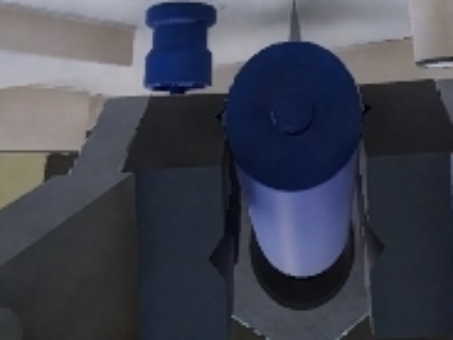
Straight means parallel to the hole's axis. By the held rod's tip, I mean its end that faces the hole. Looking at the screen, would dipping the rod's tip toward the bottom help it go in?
No
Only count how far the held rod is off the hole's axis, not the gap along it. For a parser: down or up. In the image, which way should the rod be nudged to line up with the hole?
down
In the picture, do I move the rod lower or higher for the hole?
Move it lower in the picture.
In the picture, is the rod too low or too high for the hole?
It's too high in the picture.
